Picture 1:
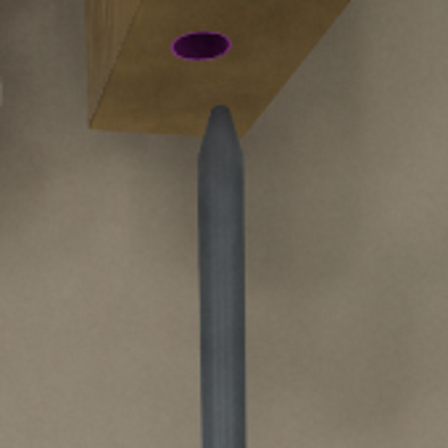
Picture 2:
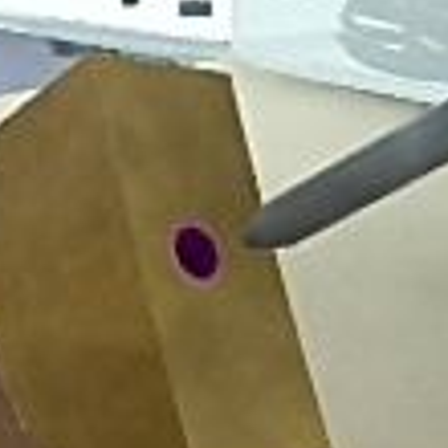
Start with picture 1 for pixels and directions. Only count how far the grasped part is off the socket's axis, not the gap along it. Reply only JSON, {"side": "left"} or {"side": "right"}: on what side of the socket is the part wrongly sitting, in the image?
{"side": "right"}
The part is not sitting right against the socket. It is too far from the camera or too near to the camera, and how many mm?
Too far from the camera, by 1.6 mm.
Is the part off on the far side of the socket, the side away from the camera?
Yes
